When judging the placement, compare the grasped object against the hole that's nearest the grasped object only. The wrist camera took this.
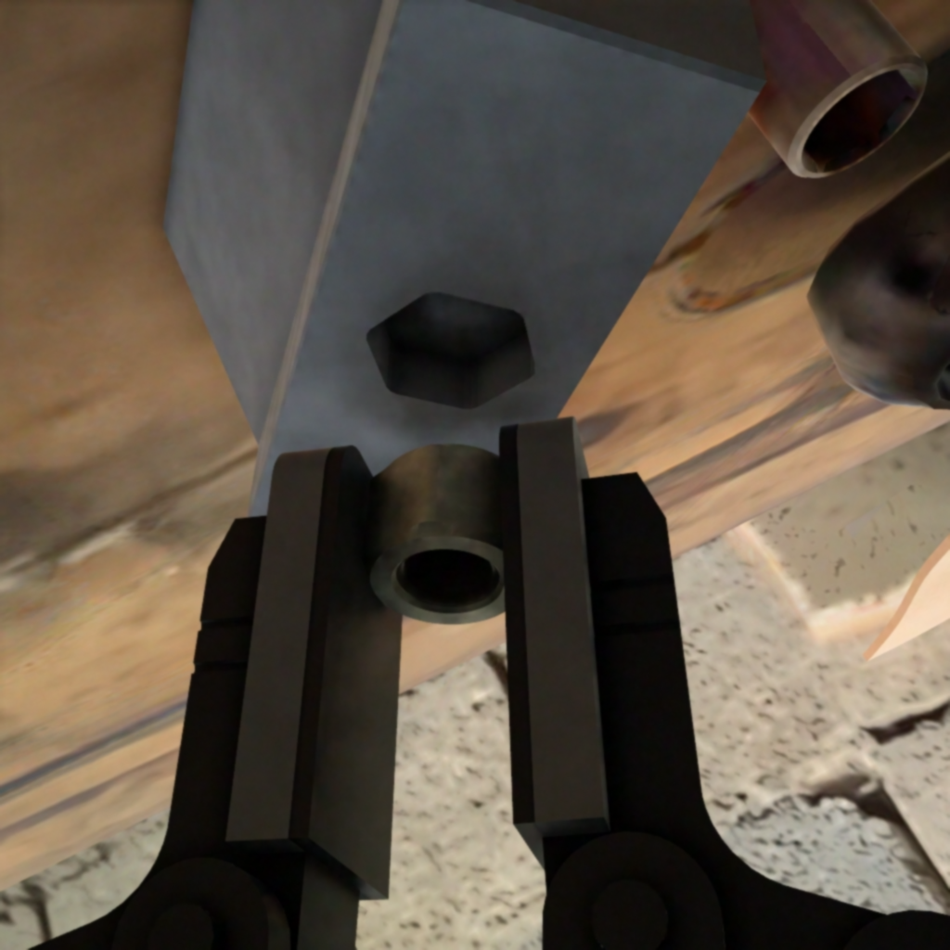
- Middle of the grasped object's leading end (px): [452, 492]
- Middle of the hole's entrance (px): [452, 354]
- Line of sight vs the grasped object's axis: 51°
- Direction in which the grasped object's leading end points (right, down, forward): [0.03, -0.76, 0.64]
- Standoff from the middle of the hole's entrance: 11.0 mm
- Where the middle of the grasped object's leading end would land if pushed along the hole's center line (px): [455, 407]
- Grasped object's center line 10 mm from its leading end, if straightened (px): [448, 578]
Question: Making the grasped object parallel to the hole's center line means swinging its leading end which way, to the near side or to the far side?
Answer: Near side
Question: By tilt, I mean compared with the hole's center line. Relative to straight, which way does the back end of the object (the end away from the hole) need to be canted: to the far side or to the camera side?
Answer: Far side
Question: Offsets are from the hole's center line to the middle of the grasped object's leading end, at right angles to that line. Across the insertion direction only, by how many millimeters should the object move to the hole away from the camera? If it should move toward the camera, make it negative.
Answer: -8.4 mm
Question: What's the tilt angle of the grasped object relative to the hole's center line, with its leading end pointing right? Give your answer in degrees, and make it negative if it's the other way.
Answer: 1
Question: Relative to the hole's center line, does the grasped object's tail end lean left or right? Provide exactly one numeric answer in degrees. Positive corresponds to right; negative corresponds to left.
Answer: -1
